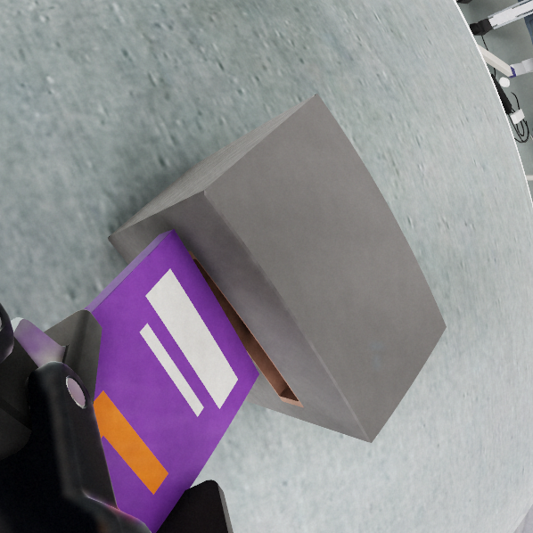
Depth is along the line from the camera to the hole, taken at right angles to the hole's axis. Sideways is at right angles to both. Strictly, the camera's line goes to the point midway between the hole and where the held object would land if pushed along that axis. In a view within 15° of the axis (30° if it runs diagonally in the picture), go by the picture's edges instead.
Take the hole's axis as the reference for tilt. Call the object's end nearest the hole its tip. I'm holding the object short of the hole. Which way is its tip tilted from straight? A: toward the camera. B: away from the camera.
B
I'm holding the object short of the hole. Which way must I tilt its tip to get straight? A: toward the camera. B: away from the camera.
A
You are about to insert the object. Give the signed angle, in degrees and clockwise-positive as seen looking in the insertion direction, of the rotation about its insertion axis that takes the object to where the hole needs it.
-7°
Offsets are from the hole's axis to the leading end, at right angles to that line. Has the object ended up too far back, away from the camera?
No
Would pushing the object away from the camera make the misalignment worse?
No
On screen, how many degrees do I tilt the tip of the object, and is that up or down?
7°, down
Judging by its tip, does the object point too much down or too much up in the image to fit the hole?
up
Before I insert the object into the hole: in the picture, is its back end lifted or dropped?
Dropped
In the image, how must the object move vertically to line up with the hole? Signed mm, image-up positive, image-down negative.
-13.9 mm
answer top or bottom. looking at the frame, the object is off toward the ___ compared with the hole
top
